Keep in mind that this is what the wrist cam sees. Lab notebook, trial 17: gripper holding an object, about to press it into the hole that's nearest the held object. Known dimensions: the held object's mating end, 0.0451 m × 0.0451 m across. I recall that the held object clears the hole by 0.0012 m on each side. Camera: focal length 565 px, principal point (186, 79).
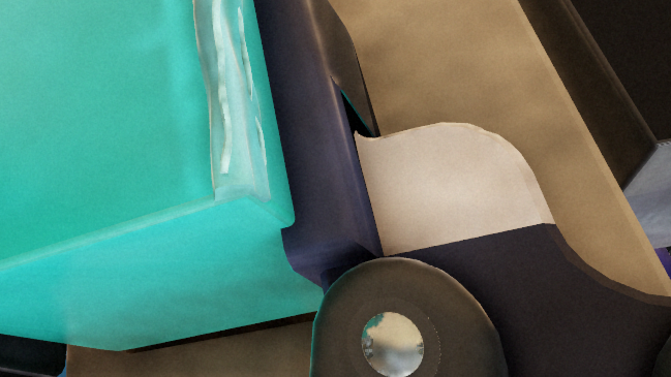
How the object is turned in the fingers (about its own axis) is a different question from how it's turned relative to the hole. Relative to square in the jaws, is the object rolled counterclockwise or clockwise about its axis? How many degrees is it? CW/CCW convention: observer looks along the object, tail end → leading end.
1° counterclockwise

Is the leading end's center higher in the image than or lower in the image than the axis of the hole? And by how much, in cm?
0.18 cm lower

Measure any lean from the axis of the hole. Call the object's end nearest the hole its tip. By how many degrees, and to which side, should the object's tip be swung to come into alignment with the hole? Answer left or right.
3 degrees, left

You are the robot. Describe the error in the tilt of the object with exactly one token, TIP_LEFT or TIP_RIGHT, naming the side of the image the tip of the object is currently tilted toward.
TIP_RIGHT

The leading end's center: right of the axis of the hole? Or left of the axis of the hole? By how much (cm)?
0.23 cm right
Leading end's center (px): (225, 180)
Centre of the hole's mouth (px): (234, 189)
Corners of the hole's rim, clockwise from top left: (120, 115), (331, 40), (407, 303), (125, 354)
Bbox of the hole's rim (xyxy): [120, 40, 407, 354]
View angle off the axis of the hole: 30°
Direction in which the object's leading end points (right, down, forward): [0.51, 0.45, 0.74]
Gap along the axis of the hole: 0.89 cm
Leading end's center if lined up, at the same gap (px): (212, 173)
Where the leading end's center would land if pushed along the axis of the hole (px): (246, 196)
